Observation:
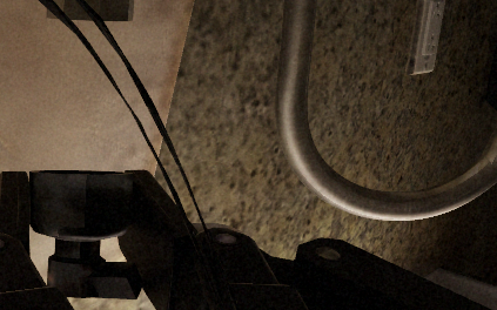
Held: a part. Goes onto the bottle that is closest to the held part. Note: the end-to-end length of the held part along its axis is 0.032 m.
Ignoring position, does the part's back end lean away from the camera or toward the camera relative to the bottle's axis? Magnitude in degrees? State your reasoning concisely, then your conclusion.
Leading end at (80, 170)
30 mm back along its center line: (75, 290)
If it were straight, that would be at (74, 282)
The difference has a component of 9.9 px toward the camera
At about 1.7 px/mm, that's 9.9 / 1.7 = 5.8 mm
Its back end leans asin(5.8 / 30) = 11° that way, so its leading end points away from the camera
Answer: toward, 11 degrees
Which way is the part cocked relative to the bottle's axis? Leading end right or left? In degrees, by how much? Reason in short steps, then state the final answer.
Leading end at (80, 170)
30 mm back along its center line: (75, 290)
If it were straight, that would be at (74, 282)
The difference has a component of 1.5 px right
At about 3.97 px/mm, that's 1.5 / 3.97 = 0.4 mm
Its back end leans asin(0.4 / 30) = 1° that way, so its leading end points left
Answer: left, 1 degree
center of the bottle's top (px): (89, 19)
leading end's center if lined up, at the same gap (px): (80, 175)
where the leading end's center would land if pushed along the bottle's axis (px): (89, 18)
